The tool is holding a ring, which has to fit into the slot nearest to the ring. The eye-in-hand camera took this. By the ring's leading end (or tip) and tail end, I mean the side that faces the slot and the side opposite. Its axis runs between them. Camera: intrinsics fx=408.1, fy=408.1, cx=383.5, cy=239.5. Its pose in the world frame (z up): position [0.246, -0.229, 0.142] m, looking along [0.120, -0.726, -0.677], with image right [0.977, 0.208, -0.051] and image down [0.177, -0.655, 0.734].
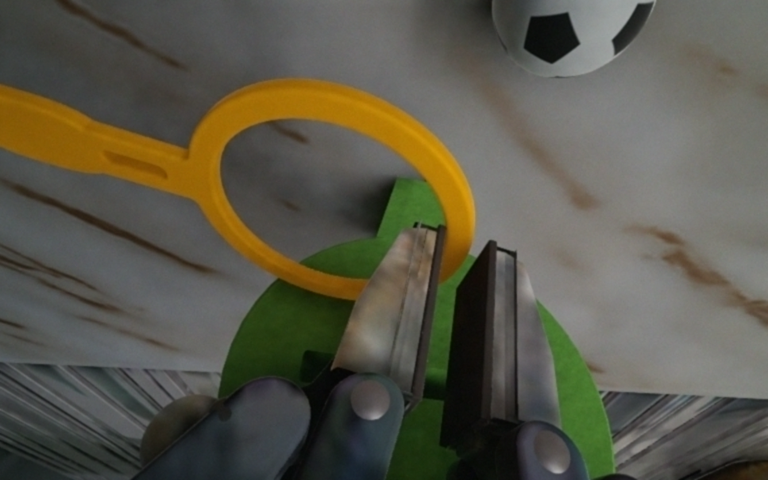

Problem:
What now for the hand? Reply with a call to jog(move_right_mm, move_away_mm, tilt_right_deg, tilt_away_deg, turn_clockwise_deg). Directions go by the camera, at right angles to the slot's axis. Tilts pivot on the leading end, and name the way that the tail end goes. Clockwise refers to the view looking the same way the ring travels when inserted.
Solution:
jog(35.1, -14.2, -1, 5, -8)
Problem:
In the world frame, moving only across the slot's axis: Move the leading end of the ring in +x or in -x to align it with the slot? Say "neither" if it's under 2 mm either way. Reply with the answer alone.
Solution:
+x
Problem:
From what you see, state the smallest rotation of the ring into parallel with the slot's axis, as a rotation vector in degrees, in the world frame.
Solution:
[-5, 0, 0]
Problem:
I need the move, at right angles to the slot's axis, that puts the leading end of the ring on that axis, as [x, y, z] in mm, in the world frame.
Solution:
[30.6, 0.0, 22.3]
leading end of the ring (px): [319, 288]
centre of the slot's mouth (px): [427, 382]
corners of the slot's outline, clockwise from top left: [304, 349], [541, 383], [547, 414], [297, 381]
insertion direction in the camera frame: [-0.21, 0.66, 0.73]
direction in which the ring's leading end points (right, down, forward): [-0.20, 0.59, 0.78]
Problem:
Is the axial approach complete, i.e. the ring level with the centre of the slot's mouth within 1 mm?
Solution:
yes
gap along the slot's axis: 0 mm
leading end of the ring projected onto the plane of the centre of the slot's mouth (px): [319, 289]
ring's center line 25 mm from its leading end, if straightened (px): [329, 226]
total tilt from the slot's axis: 5 degrees
